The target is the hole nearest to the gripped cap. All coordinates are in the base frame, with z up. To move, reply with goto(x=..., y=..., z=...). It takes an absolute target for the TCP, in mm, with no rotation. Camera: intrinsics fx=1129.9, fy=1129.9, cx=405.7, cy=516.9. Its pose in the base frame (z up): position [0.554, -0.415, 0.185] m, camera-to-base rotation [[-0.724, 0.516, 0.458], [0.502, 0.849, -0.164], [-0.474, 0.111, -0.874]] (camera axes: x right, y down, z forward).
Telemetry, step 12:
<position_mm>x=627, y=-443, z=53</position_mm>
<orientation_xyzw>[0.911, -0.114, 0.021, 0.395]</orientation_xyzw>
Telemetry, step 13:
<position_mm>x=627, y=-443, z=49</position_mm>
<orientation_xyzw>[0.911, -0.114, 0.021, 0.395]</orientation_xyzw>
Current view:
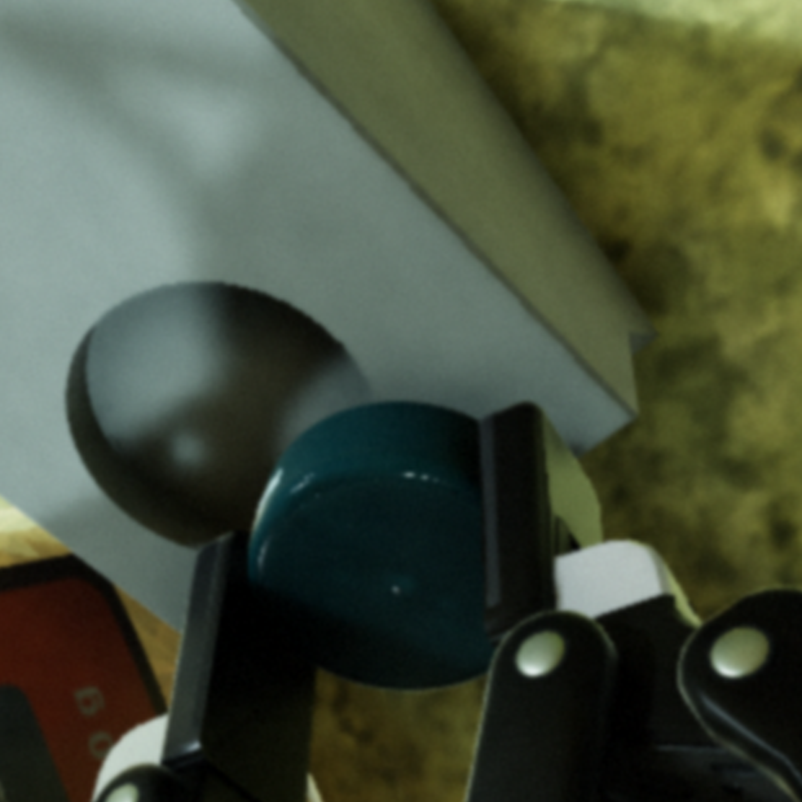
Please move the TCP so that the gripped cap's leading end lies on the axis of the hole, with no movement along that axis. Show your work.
Now at x=627, y=-443, z=49
Move by x=11, y=-22, z=15
x: 627 + 11 = 638
y: -443 - 22 = -465
z: 49 + 15 = 64
Answer: goto(x=638, y=-465, z=64)
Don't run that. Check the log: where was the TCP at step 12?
x=627, y=-443, z=53
